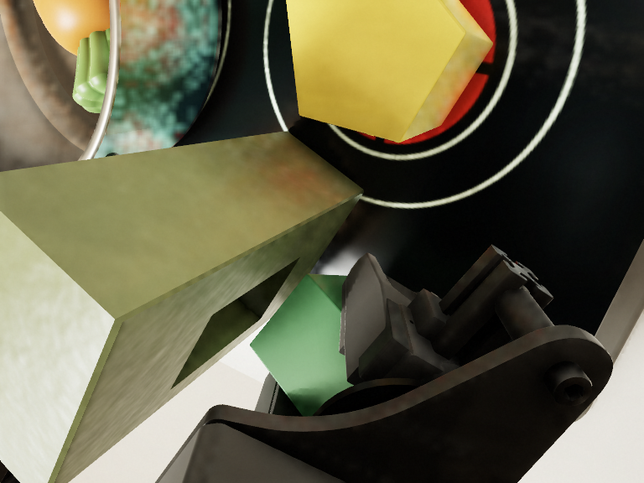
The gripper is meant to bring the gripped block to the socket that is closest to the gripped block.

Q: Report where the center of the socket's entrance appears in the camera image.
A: (241, 317)
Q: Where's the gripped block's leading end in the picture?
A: (314, 306)
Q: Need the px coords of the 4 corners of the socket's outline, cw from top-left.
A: (212, 315), (300, 256), (260, 319), (169, 390)
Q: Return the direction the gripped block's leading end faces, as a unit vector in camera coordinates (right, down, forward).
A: [-0.63, -0.65, 0.42]
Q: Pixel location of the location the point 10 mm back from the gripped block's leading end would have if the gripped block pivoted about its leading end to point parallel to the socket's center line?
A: (341, 329)
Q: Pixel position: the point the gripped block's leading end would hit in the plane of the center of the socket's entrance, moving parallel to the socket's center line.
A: (283, 280)
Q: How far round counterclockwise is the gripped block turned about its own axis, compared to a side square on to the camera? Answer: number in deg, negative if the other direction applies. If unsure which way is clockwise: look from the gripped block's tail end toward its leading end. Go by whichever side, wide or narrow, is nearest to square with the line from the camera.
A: 24
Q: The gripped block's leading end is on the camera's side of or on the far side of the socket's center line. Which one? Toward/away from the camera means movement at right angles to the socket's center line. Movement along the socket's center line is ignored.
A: far side
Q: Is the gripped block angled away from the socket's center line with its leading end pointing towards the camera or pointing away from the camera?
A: away
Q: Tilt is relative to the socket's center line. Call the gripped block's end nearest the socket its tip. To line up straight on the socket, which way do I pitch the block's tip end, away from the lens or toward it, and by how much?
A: Toward the lens, 13°
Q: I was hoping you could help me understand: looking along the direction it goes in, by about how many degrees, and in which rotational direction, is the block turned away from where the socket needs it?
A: 14° clockwise
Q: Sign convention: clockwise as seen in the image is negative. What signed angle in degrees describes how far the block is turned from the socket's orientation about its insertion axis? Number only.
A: -14
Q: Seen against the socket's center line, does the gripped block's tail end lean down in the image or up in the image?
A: down
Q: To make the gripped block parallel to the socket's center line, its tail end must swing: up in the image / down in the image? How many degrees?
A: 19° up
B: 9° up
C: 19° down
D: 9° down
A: B
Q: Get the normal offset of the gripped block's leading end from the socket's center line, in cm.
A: 1.9 cm
